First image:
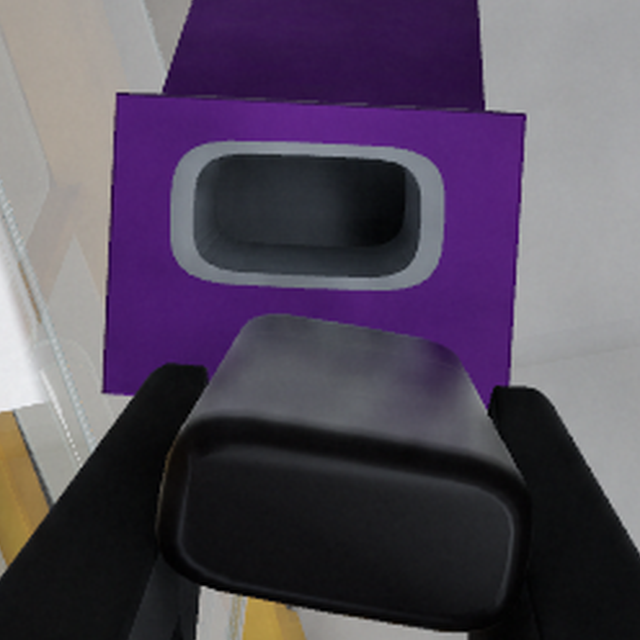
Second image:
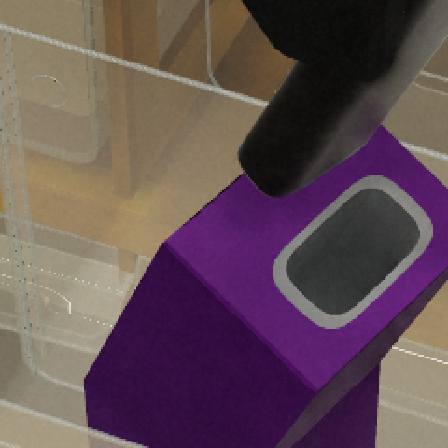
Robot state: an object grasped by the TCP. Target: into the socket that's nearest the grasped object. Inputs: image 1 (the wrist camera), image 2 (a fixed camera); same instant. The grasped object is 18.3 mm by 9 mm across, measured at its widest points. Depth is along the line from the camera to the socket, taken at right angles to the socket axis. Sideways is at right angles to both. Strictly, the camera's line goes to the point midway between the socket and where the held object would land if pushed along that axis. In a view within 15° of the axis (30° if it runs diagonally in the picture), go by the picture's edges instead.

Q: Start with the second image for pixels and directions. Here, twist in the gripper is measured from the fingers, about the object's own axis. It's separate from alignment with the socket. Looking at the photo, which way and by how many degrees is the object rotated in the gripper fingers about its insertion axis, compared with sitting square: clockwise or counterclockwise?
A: clockwise, 7°
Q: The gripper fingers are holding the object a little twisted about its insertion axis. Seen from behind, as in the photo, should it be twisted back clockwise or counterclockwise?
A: Counterclockwise
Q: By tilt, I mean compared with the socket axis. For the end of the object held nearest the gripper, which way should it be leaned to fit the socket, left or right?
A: left
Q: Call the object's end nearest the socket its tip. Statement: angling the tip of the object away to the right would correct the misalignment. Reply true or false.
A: true
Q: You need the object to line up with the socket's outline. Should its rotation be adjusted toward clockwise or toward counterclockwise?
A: It should be adjusted toward counterclockwise.
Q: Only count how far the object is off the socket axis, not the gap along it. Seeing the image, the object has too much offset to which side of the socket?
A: The left
